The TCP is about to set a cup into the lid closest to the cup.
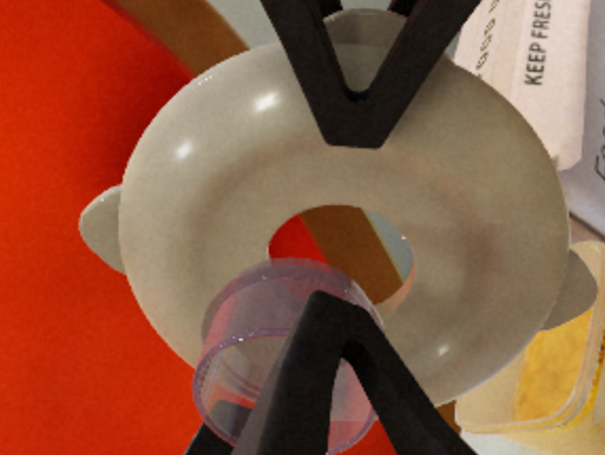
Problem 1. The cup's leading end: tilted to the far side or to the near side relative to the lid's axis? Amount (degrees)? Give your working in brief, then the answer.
Leading end at (296, 321)
10 mm back along its center line: (292, 346)
If it were straight, that would be at (291, 347)
The difference has a component of 0.6 px to the near side
At about 2.94 px/mm, that's 0.6 / 2.94 = 0.2 mm
Its back end leans asin(0.2 / 10) = 1° that way, so its leading end points to the far side
So: Far side, 1 degree
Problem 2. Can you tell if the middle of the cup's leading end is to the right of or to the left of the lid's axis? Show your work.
Leading end at (296, 321), lid at (338, 281)
Gap along the axis ≈ 24.5 mm
Pushed straight in, it lands at (305, 266)
Its miss has a component of 34.3 px left
Scale that way ≈ 3.47 px/mm
Offset = 34.3 / 3.47 = 9.9 mm
So: Left
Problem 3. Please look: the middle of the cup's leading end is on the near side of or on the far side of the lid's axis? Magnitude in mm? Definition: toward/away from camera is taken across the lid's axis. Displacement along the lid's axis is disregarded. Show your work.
Leading end at (296, 321), lid at (338, 281)
Gap along the axis ≈ 24.5 mm
Pushed straight in, it lands at (305, 266)
Its miss has a component of 11.3 px to the near side
Scale that way ≈ 2.78 px/mm
Offset = 11.3 / 2.78 = 4.1 mm
So: Near side, 4.1 mm
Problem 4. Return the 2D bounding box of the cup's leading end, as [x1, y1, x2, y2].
[219, 257, 373, 377]
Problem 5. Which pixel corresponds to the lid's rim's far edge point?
(321, 389)
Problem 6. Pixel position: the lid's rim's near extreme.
(359, 140)
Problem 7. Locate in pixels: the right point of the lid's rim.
(490, 301)
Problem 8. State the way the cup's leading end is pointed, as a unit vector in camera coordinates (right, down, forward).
[0.06, -0.53, 0.85]
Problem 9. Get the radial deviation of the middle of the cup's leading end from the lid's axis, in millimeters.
10.7 mm
